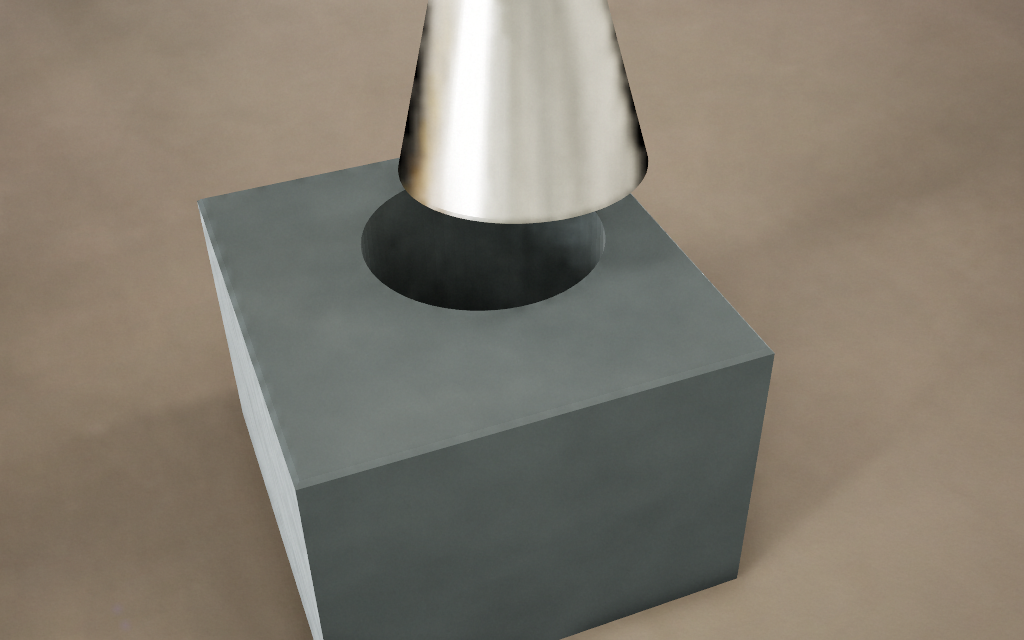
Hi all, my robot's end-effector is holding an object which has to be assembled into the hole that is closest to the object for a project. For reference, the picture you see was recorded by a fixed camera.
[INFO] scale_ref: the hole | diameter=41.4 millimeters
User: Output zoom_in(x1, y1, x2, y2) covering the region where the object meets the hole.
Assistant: zoom_in(230, 0, 840, 610)
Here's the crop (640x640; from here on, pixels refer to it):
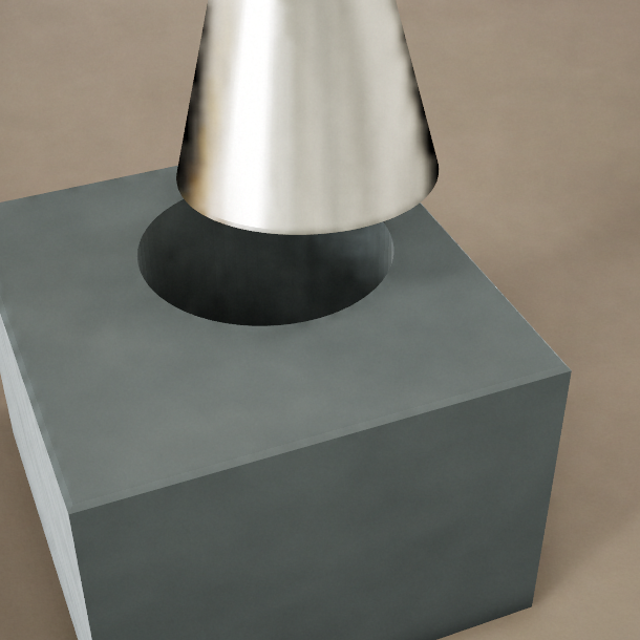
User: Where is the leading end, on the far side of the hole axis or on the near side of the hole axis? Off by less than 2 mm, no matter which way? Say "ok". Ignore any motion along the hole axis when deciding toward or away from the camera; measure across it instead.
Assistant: Near side
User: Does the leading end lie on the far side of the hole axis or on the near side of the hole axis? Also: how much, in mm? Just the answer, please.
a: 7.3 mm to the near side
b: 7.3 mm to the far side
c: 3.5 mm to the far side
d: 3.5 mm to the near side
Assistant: d
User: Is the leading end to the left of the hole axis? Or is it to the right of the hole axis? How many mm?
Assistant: Right, 6.8 mm
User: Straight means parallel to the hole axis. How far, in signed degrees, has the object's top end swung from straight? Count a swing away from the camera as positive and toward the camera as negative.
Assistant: +5°
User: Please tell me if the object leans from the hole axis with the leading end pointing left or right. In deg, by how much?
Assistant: Right, 1 degree
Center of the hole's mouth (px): [265, 247]
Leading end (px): [307, 173]
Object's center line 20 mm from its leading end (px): [302, 45]
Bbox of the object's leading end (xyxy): [177, 121, 438, 235]
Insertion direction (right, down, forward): [0.01, 0.78, 0.62]
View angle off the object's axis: 64 degrees
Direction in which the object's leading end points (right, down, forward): [0.04, 0.84, 0.55]
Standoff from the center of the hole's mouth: 15.8 mm
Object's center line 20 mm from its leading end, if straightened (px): [306, 50]
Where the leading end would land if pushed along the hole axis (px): [308, 258]
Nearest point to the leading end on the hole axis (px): [262, 162]
